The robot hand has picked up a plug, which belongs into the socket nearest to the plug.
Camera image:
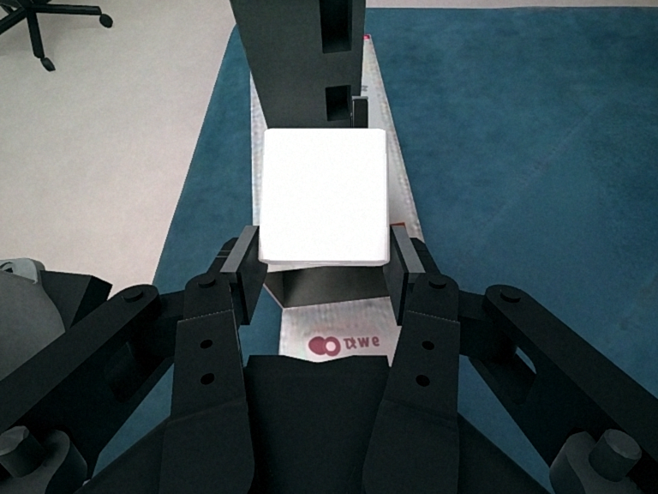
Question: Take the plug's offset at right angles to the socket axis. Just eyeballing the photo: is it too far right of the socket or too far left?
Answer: It's too far right.
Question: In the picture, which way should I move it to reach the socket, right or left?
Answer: left
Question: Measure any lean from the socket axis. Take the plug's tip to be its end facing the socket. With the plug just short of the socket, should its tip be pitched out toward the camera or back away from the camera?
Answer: Back away from the camera
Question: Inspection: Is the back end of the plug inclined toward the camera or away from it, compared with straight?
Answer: The back end is inclined 16° away from the camera.
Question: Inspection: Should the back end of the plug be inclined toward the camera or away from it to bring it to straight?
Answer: The back end should be inclined 16° toward the camera.
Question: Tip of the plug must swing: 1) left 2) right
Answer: 1
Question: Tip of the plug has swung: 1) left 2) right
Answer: 2
